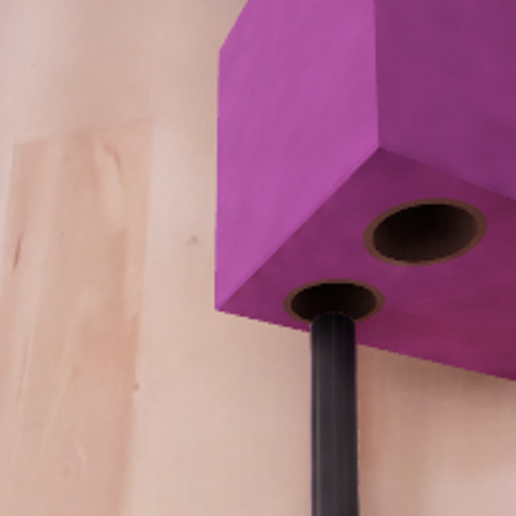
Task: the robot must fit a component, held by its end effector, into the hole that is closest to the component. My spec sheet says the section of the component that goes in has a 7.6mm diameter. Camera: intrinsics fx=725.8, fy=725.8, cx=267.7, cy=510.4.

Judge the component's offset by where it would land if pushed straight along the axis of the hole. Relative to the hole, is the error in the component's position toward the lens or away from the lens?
Away from the lens
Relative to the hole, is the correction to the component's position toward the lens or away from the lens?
Toward the lens
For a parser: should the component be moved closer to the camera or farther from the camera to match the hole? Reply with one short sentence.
It should be moved closer to the camera.
